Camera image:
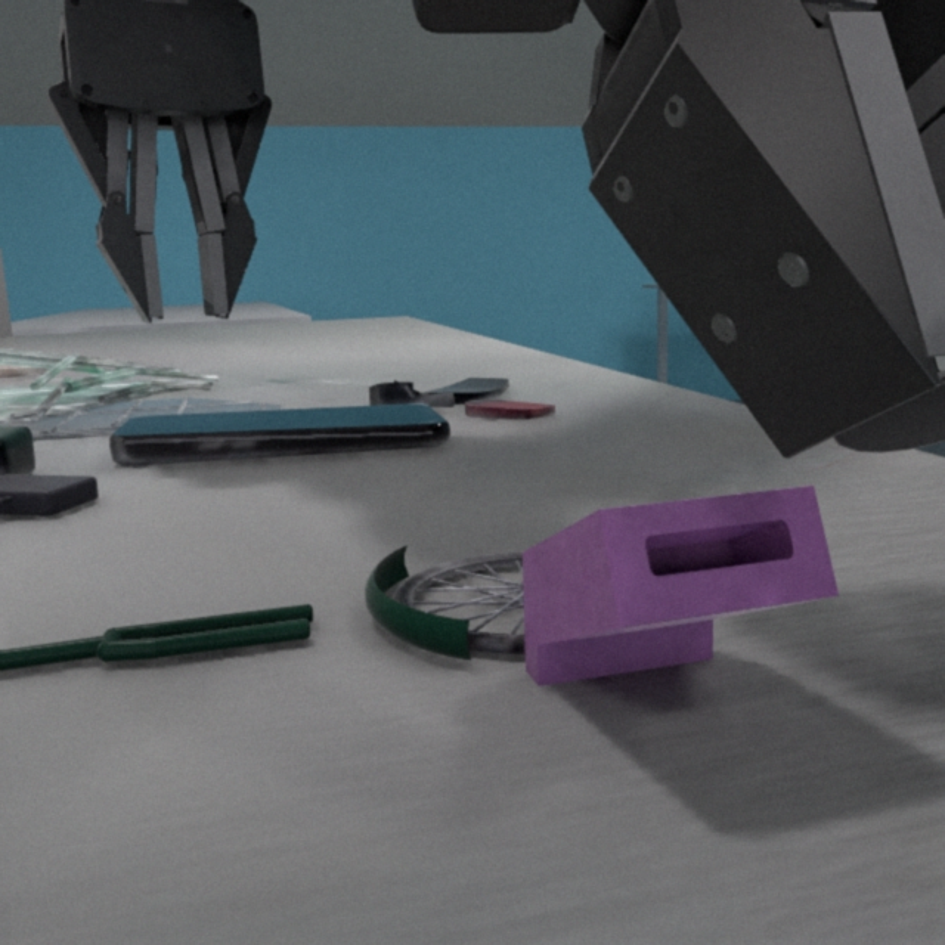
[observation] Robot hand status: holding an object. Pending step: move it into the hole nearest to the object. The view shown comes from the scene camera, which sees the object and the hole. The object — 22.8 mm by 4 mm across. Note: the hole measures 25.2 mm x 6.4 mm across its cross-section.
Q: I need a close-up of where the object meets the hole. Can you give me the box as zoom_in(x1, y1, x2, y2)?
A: zoom_in(515, 280, 945, 710)
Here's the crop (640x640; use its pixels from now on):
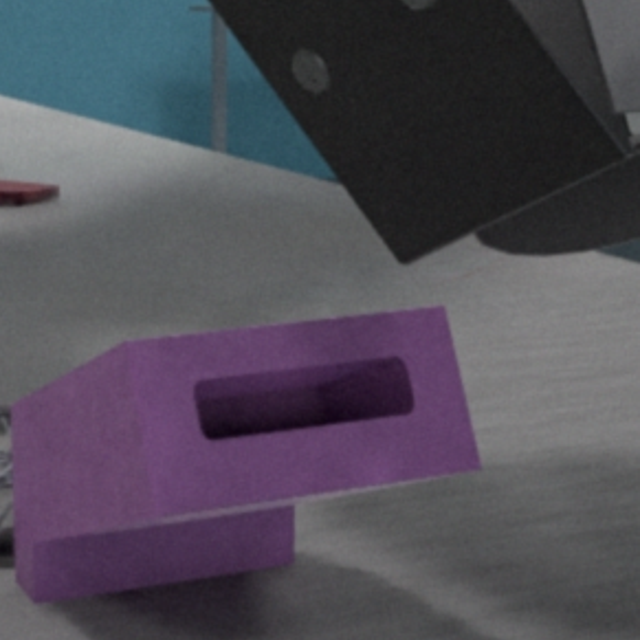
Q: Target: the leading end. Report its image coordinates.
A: (533,240)
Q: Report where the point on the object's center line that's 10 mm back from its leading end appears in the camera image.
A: (604,181)
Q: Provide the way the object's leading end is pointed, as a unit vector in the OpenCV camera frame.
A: [-0.18, 0.43, 0.88]
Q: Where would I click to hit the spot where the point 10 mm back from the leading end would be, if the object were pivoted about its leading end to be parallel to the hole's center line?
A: (613,206)
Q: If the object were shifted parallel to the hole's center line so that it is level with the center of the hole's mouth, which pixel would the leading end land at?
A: (337,322)
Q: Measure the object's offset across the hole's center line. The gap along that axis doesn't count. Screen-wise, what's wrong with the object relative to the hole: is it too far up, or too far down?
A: It's too far up on the screen.
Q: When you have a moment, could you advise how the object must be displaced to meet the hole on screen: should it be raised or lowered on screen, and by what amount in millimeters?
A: Lowered, 6 mm
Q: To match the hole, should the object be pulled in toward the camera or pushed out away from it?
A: Pulled in
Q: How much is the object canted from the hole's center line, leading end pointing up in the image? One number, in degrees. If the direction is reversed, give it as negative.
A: -12
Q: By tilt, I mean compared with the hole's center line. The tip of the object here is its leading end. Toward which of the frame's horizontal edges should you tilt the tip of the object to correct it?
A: Toward the top edge
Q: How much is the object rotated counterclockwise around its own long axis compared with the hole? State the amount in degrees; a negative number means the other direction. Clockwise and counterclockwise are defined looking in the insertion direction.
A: -4
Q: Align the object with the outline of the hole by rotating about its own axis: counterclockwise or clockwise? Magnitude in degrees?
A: 4° counterclockwise
